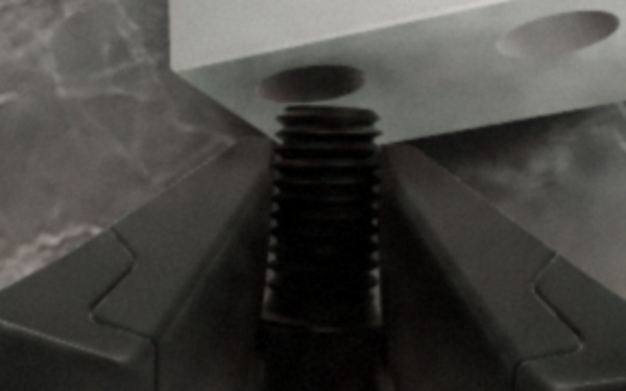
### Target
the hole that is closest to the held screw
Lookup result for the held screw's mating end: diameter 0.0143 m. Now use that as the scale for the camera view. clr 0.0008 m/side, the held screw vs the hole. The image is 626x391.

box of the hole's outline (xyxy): [256, 64, 368, 103]
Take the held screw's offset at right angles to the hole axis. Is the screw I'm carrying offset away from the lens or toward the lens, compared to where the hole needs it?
It's offset toward the lens.
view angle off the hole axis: 71.4°
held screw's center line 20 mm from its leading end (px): [321, 270]
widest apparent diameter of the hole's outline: 113 px
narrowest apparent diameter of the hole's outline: 37 px
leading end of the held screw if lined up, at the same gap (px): [316, 120]
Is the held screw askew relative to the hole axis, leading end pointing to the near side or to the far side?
near side
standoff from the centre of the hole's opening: 5.1 mm
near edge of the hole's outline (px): [309, 65]
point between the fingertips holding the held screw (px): [315, 179]
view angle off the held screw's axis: 86.3°
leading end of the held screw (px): [329, 108]
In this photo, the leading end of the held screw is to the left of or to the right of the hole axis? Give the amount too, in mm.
right, 2.0 mm
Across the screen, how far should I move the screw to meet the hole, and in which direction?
2.0 mm to the left
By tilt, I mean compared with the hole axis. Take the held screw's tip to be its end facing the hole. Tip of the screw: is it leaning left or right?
Right.
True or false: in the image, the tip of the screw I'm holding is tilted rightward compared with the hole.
True
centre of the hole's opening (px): [312, 85]
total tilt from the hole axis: 16.2°
